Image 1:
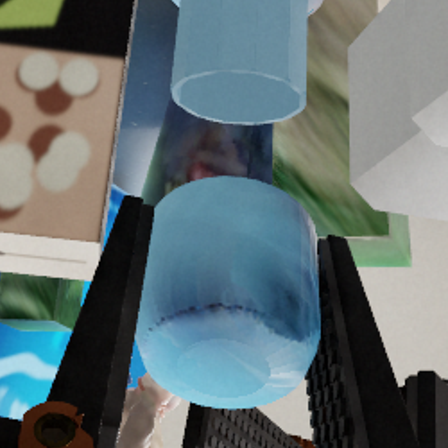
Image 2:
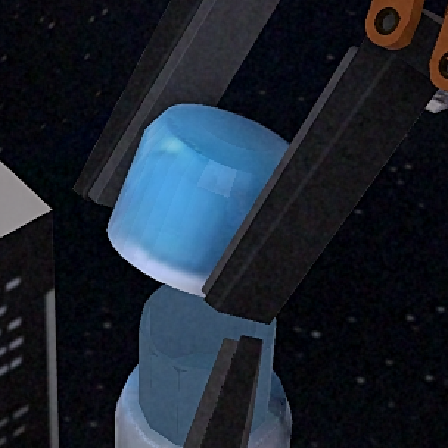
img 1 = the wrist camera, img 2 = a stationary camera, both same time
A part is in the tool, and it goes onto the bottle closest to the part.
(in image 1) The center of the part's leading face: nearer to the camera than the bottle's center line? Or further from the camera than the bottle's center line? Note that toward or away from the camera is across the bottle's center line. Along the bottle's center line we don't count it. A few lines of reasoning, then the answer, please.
Image 1: leading end at [231, 238], bottle at [238, 99]
Image 2: leading end at [187, 254], bottle at [207, 322]
Let g be the gap along the axis, d the offset away from image 1's camera, and s the offset to the right in image 1
s ≈ 0.2 mm
In image 1 it looks 31.5 mm out along the axis: 0.92 g + 0.4 d = 31.5
In image 2 it looks 15.2 mm out along the axis: 0.66 g - 0.57 d - 0.49 s = 15.2
Solving: g = 30.5 mm, d = 8.5 mm
=> Further
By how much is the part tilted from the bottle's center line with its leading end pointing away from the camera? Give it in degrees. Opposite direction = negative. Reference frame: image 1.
28
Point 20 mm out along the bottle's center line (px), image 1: [233, 181]
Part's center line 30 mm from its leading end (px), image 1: [224, 357]
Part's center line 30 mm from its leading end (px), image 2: [233, 140]
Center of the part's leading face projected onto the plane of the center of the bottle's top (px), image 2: [183, 342]
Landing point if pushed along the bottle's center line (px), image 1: [239, 113]
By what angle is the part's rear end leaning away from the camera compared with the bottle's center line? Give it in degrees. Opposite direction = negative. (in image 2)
22
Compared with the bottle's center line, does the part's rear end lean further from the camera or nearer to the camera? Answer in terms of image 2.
Further
